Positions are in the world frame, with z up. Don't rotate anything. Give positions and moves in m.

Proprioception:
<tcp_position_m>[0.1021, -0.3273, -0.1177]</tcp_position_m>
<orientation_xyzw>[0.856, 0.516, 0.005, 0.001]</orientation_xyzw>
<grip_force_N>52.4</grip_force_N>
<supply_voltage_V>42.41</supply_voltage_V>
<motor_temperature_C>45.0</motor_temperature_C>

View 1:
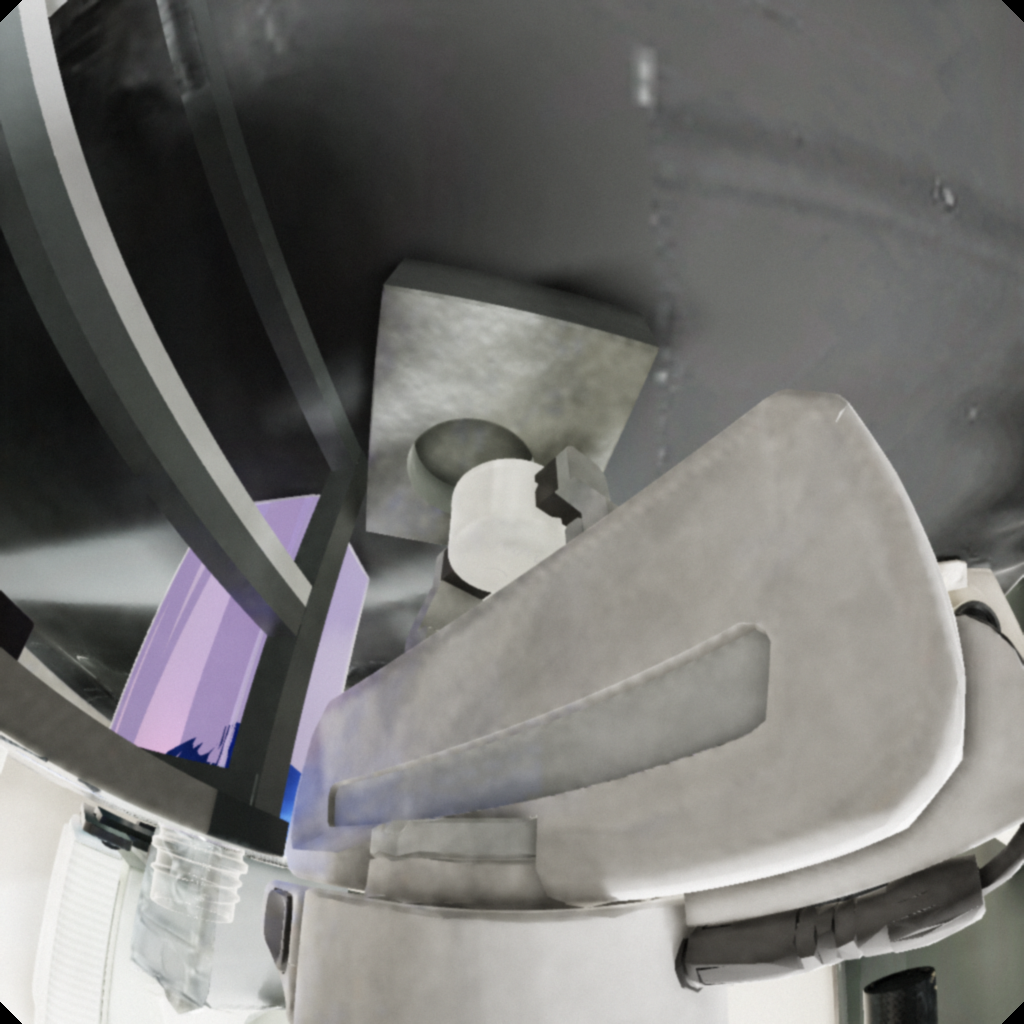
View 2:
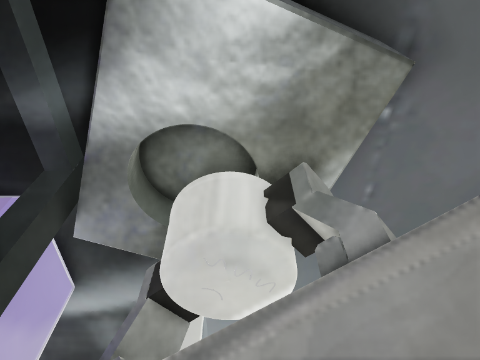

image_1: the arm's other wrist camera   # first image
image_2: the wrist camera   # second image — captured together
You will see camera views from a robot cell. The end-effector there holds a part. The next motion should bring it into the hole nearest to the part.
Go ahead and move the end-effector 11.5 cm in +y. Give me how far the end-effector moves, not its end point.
[0.0000, 0.1150, 0.0000]

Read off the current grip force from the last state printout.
52.4 N
